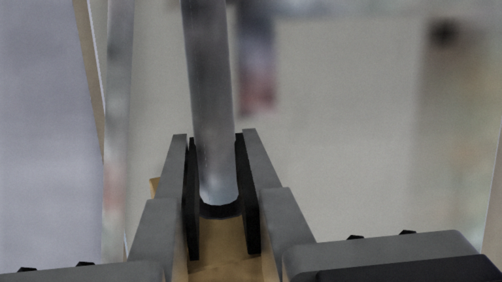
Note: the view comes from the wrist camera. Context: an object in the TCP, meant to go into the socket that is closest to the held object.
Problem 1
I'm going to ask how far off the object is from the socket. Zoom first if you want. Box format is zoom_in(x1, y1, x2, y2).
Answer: zoom_in(110, 40, 310, 240)
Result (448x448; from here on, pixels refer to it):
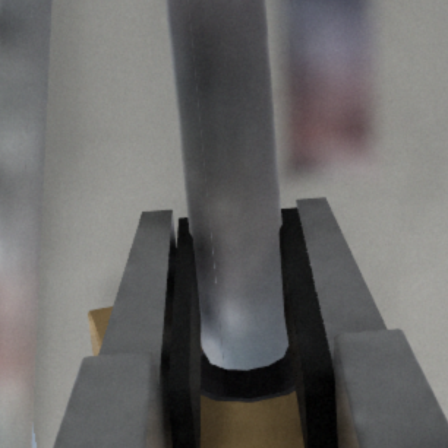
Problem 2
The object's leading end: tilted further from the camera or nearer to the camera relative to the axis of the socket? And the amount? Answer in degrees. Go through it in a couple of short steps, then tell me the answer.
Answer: If it were straight, the object would be seen about 63° from end-on
It's seen about 63° from end-on
Its tail end leans 63 - 63 = 0°
=> 0°
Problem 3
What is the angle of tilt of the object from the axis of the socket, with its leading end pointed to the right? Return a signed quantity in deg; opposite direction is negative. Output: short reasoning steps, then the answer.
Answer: Leading end at (247, 353)
30 mm back along its center line: (228, 140)
If it were straight, that would be at (229, 140)
The difference has a component of 1.6 px to the left
At about 7.98 px/mm, that's 1.6 / 7.98 = 0.2 mm
Its tail end leans asin(0.2 / 30) = 0° that way
=> 0
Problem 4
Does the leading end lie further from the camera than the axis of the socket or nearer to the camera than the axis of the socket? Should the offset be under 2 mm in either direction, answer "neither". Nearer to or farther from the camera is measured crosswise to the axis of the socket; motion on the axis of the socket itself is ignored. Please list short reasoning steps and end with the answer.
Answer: Leading end at (247, 353), socket at (250, 367)
Gap along the axis ≈ 0.2 mm
Pushed straight in, it lands at (247, 355)
Its miss has a component of 12.8 px further from the camera
Scale that way ≈ 3.43 px/mm
Offset = 12.8 / 3.43 = 3.7 mm
=> Further
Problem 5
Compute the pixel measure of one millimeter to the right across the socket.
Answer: 7.6
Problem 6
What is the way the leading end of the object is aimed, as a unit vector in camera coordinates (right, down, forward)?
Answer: [0.06, 0.94, 0.34]
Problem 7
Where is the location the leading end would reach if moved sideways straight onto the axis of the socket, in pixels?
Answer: (250, 366)
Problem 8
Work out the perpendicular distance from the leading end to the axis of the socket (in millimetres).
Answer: 3.7 mm
